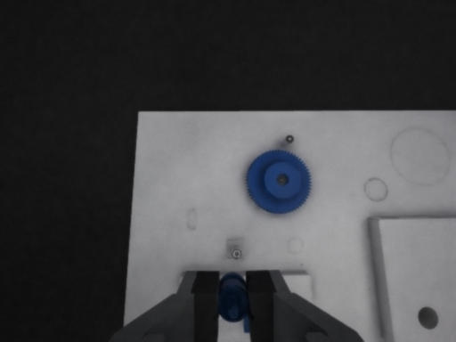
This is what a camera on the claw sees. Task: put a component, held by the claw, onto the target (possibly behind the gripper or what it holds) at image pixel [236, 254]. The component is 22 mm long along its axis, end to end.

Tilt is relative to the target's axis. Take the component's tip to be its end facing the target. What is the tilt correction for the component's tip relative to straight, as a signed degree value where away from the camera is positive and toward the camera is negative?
-6°

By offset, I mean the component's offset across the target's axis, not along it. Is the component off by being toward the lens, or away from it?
Toward the lens, 5.6 mm.

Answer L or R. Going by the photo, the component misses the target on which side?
L

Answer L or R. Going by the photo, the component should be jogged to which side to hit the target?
R
